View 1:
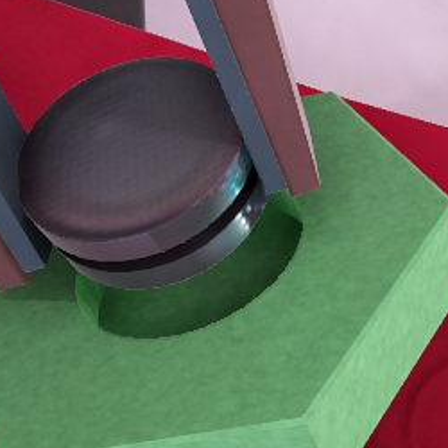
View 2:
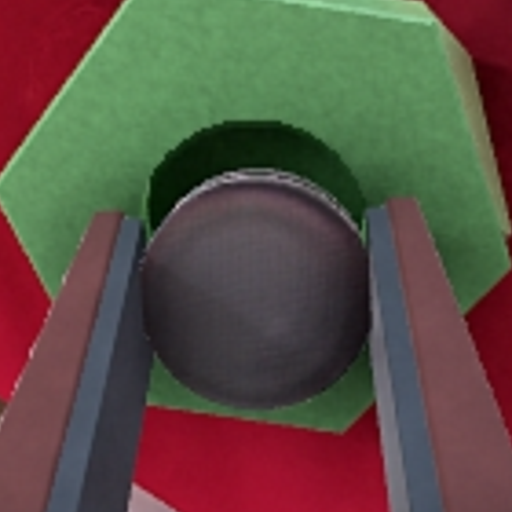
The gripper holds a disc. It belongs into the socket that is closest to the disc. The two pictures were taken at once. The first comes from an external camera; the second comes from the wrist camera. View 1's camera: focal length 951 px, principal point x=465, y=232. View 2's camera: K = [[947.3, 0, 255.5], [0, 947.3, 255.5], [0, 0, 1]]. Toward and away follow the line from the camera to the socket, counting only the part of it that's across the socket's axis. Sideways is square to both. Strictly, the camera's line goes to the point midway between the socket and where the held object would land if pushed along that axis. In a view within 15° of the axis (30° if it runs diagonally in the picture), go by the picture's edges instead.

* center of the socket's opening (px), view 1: x=189, y=247
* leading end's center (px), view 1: x=165, y=195
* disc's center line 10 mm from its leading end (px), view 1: x=137, y=155
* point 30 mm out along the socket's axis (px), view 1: x=102, y=85
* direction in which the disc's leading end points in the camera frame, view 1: [0.13, 0.55, 0.83]
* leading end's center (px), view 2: x=259, y=277
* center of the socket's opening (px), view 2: x=253, y=229
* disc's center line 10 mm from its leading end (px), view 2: x=256, y=293
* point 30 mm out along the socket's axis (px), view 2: x=242, y=322
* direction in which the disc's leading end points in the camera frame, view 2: [0.04, -0.21, 0.98]
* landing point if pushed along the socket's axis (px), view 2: x=261, y=258
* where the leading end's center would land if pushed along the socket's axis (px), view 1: x=182, y=228
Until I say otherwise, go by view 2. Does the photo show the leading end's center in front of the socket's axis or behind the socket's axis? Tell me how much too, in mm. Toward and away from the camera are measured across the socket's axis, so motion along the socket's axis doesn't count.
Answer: 4.9 mm behind
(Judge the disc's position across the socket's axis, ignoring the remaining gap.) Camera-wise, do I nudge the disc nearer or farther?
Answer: nearer
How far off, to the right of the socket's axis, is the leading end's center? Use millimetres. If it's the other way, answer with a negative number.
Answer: 1.7
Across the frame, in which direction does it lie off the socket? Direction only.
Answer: right
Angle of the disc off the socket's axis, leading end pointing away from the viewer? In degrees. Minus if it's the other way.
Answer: 13
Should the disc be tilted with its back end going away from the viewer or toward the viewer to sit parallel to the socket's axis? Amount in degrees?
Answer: 13 degrees away
